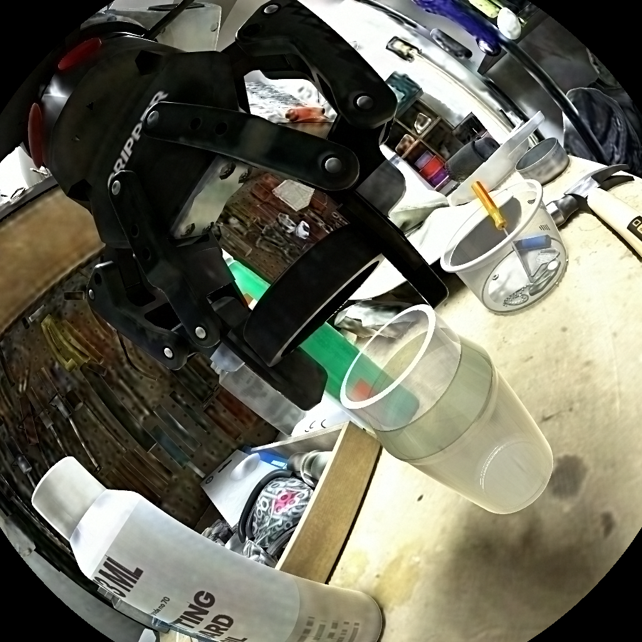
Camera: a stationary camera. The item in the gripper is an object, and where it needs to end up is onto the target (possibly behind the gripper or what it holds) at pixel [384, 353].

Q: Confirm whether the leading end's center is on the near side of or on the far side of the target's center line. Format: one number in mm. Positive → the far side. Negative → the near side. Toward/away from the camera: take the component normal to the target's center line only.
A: 2.8

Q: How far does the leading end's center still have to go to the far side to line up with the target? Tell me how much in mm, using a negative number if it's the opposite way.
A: -2.8

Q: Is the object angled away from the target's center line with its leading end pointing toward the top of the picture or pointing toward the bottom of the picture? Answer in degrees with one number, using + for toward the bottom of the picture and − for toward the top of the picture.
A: 5

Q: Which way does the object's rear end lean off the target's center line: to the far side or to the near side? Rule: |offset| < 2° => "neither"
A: far side
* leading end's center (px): (331, 309)
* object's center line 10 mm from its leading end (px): (308, 286)
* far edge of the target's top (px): (368, 340)
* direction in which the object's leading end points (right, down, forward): [0.69, 0.72, -0.08]
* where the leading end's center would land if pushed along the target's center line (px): (380, 352)
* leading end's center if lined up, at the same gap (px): (333, 308)
